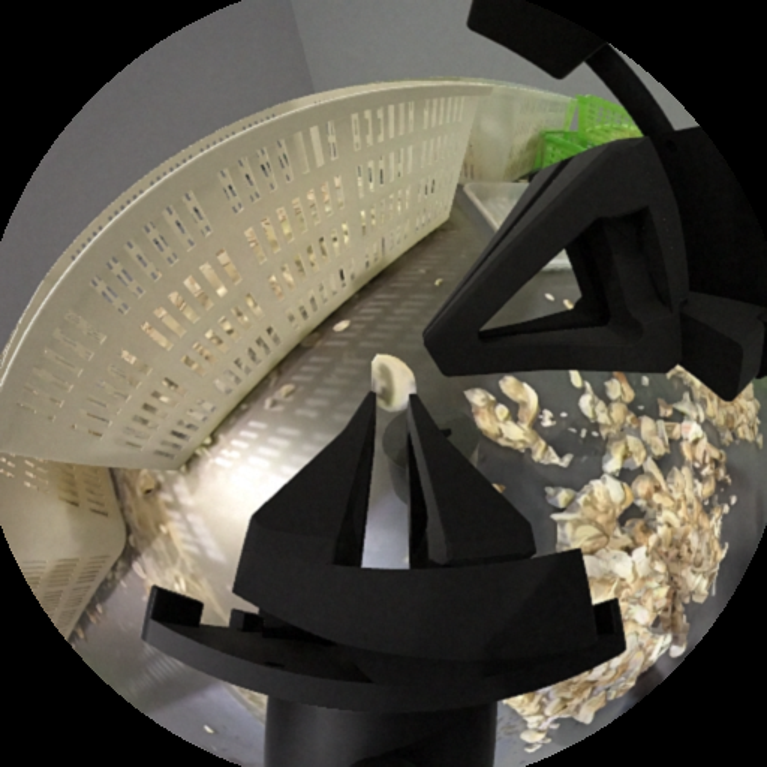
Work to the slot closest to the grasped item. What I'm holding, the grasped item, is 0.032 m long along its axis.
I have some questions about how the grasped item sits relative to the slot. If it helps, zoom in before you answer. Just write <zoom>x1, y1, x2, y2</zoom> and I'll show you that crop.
<zoom>270, 300, 480, 510</zoom>
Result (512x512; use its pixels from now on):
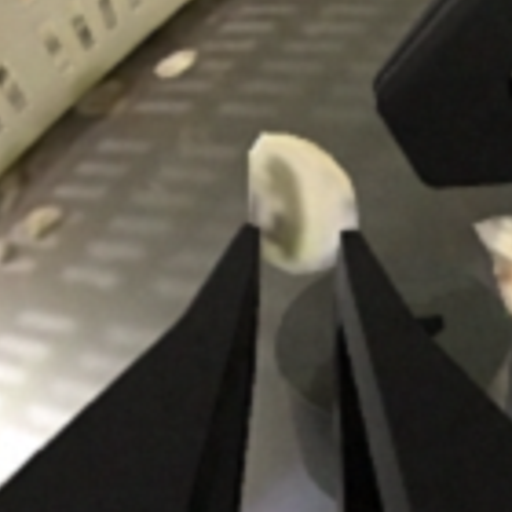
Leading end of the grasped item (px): (310,270)
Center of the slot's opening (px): (392,330)
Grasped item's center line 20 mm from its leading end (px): (296,190)
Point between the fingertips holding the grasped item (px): (298,250)
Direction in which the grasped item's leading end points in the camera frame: [0.14, 0.70, 0.70]
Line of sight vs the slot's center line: 44°
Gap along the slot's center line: 23.4 mm
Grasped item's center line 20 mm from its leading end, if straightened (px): (293,176)
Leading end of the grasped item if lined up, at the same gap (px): (384,241)
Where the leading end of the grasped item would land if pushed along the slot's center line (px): (326,358)

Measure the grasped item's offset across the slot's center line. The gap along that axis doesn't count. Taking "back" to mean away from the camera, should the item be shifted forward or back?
back

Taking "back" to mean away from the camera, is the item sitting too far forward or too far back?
too far forward

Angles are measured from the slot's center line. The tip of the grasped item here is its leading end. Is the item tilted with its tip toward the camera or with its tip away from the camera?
It's tilted 11° with its tip away from the camera.

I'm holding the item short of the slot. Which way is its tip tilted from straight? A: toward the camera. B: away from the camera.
B
